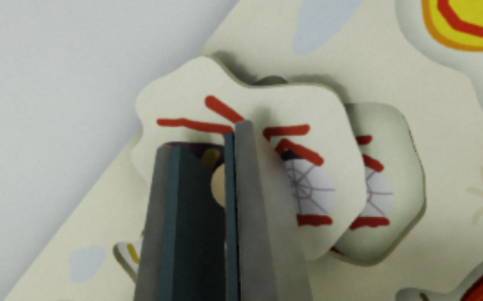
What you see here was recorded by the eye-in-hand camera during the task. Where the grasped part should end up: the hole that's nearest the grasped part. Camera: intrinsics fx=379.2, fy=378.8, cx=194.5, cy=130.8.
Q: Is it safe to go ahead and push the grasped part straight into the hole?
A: No. Swing the grasped part's rear end 4° towards the camera, pivoting on its leading end. Shift the grasped part 1.7 cm right and 0.1 cm away from the camera. Then push it straight in.

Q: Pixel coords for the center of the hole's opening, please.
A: (297, 182)

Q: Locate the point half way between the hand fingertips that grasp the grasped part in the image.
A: (222, 158)

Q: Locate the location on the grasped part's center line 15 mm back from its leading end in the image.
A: (220, 192)

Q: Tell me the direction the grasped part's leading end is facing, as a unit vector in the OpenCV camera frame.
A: [0.35, -0.31, 0.89]

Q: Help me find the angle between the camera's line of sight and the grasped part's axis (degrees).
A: 28°

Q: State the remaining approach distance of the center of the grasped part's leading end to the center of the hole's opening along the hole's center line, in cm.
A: 0.9 cm

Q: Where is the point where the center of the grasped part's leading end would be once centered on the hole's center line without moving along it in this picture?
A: (295, 195)

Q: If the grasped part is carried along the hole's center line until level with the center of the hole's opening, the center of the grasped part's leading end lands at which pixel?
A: (242, 157)
